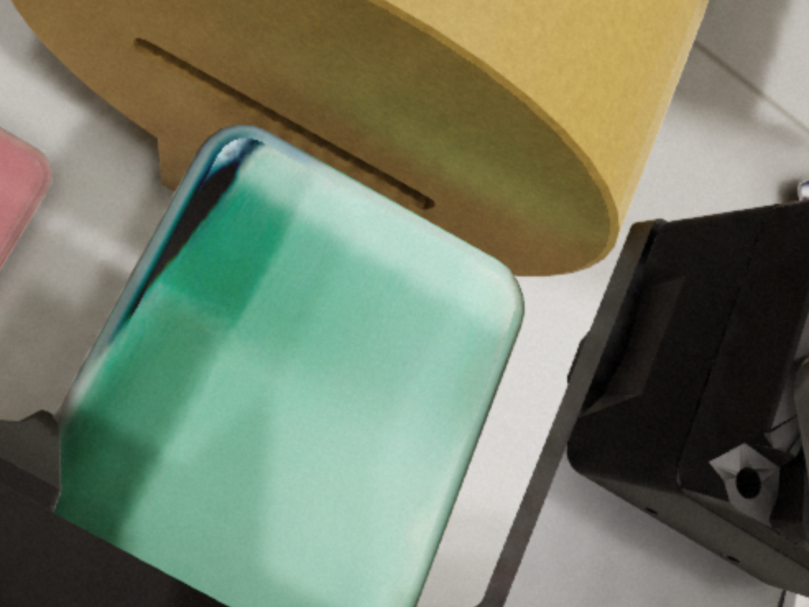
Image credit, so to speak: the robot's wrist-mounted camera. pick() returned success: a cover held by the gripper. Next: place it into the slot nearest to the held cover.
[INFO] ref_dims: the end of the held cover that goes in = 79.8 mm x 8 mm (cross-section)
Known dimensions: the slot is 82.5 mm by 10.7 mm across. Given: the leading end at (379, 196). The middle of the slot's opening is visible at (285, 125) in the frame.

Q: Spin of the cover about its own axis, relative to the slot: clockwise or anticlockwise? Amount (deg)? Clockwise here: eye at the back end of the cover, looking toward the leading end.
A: Anticlockwise, 1°
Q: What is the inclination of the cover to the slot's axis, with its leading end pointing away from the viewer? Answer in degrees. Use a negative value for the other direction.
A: 4
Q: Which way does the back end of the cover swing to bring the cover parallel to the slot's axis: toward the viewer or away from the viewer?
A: Away
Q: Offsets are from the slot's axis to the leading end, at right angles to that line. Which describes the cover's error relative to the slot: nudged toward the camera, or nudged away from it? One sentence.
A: It's nudged toward the camera.
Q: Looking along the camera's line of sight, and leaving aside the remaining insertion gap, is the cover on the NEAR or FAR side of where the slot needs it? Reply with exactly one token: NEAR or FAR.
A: NEAR
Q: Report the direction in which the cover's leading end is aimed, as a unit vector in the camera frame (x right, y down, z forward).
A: [0.44, -0.84, 0.33]
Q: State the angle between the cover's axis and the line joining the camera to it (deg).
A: 69°
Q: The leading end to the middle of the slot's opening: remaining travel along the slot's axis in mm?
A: 10 mm
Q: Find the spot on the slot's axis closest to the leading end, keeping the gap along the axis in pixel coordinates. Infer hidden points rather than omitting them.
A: (266, 161)
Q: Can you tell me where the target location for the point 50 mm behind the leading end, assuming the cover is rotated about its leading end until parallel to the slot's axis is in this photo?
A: (281, 408)
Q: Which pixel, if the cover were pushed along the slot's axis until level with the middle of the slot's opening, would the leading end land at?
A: (398, 157)
